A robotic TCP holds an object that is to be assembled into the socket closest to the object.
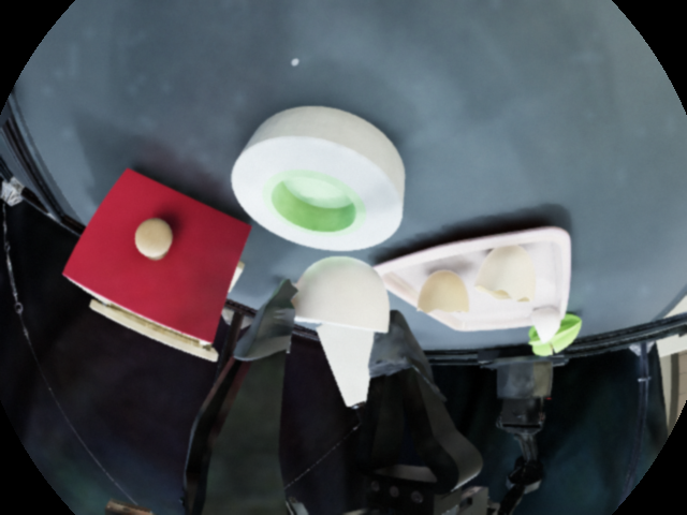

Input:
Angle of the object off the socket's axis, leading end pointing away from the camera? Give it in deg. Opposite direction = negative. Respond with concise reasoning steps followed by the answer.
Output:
If it were straight, the object would be seen about 65° from end-on
It's seen about 75° from end-on
Its rear end leans 75 - 65 = 10° farther from the camera, so its leading end points closer to the camera
Final answer: -10
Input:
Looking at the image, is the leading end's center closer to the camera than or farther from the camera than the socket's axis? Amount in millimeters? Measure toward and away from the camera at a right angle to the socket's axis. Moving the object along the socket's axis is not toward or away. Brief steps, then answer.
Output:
Leading end at (348, 259), socket at (312, 208)
Gap along the axis ≈ 23.7 mm
Pushed straight in, it lands at (357, 212)
Its miss has a component of 6.6 px closer to the camera
Scale that way ≈ 1.27 px/mm
Offset = 6.6 / 1.27 = 5.2 mm
Final answer: Closer, 5.2 mm
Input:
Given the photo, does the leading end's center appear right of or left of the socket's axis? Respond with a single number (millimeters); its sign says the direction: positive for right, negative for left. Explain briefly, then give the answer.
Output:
Leading end at (348, 259), socket at (312, 208)
Gap along the axis ≈ 23.7 mm
Pushed straight in, it lands at (357, 212)
Its miss has a component of 44.8 px right
Scale that way ≈ 2.19 px/mm
Offset = 44.8 / 2.19 = 20.5 mm
Final answer: 20.5
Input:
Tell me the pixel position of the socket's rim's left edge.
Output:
(271, 198)
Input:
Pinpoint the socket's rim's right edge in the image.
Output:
(355, 219)
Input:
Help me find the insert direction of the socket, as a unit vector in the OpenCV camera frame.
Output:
[0.19, -0.88, 0.43]
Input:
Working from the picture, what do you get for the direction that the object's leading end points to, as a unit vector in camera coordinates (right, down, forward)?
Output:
[0.17, -0.95, 0.27]
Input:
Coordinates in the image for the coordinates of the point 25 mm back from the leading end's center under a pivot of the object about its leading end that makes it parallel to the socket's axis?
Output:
(335, 319)
